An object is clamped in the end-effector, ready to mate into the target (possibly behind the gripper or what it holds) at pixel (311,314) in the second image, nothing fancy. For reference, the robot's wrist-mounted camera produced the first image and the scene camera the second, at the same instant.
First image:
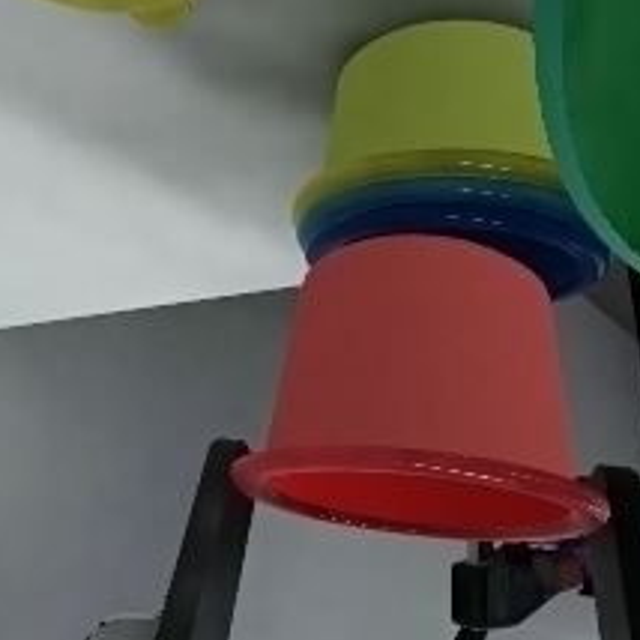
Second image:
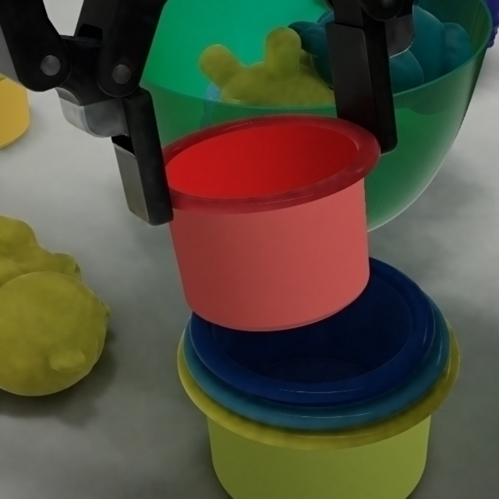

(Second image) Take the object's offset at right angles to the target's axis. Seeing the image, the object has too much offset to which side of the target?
The left

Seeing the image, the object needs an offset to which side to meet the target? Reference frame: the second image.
The right

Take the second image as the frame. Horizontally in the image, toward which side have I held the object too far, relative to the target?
The left.

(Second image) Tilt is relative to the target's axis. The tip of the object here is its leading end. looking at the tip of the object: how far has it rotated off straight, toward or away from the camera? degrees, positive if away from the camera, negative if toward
-8°

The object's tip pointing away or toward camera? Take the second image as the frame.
toward

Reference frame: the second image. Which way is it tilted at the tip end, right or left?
right

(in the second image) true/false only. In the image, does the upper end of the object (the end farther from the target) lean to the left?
true

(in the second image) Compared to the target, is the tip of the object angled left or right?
Right.

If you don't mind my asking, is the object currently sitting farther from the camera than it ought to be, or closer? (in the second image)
farther
